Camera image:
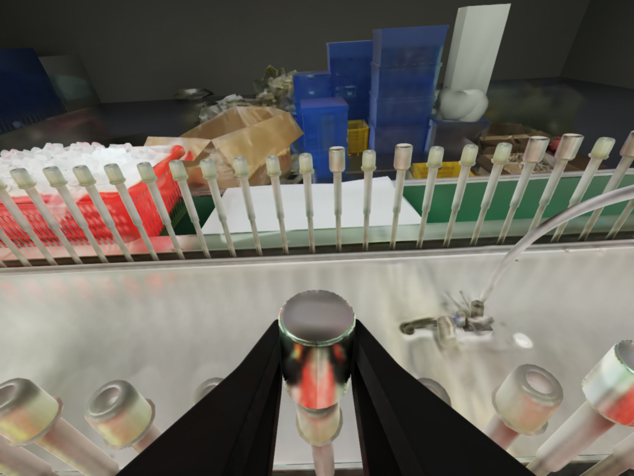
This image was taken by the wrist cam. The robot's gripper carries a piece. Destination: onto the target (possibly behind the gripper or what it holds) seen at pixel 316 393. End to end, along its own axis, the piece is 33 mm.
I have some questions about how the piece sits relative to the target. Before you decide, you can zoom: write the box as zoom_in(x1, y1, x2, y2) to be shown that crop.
zoom_in(220, 286, 410, 476)
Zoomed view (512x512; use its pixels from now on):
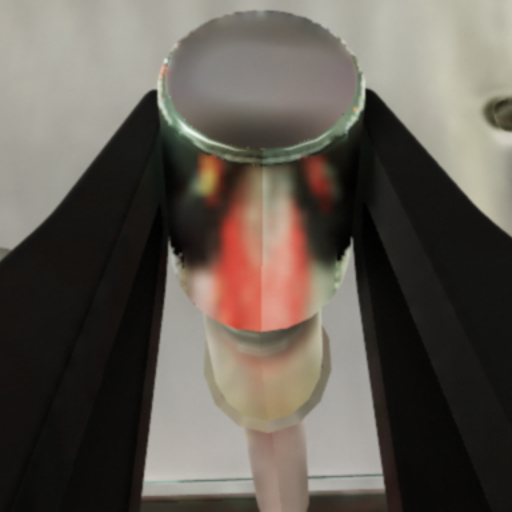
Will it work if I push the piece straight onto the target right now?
Not yet. Tilt the piece's top 4° left and 7° towards the camera, pivoting on its lower end. Move the piece 6.0 mm away from the camera. Then push it straight on.
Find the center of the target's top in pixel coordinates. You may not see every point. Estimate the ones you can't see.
[259, 288]
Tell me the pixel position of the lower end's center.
[260, 240]
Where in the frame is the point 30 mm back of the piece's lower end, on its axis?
[261, 85]
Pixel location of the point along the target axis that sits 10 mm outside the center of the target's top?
[256, 259]
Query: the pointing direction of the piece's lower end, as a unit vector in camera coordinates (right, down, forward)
[-0.01, 0.88, 0.48]
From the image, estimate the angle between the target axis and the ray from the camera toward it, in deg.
25°
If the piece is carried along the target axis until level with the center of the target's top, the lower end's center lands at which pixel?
[268, 325]
